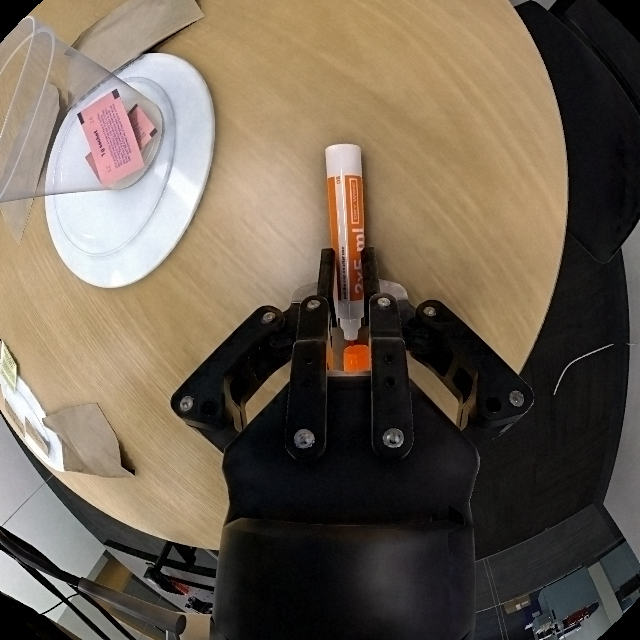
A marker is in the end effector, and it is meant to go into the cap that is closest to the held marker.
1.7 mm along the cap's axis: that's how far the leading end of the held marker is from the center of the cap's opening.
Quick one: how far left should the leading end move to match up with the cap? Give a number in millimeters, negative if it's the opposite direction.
-2.8
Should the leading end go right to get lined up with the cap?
yes
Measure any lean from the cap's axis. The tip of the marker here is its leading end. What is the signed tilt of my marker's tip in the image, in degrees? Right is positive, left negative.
-6°
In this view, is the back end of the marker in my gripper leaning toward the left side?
No
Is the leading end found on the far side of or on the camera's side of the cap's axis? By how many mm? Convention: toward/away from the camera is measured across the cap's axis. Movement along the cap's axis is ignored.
far side, 0.3 mm
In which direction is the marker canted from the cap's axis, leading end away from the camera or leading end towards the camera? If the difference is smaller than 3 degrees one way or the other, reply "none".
none
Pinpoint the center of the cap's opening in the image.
(356, 349)
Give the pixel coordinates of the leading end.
(351, 347)
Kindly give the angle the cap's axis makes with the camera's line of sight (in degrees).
67 degrees
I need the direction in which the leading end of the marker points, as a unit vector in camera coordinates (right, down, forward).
[0.05, 0.96, 0.29]
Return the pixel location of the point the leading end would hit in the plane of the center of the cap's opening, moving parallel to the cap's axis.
(351, 349)
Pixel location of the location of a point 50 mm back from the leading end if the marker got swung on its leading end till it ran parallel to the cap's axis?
(338, 260)
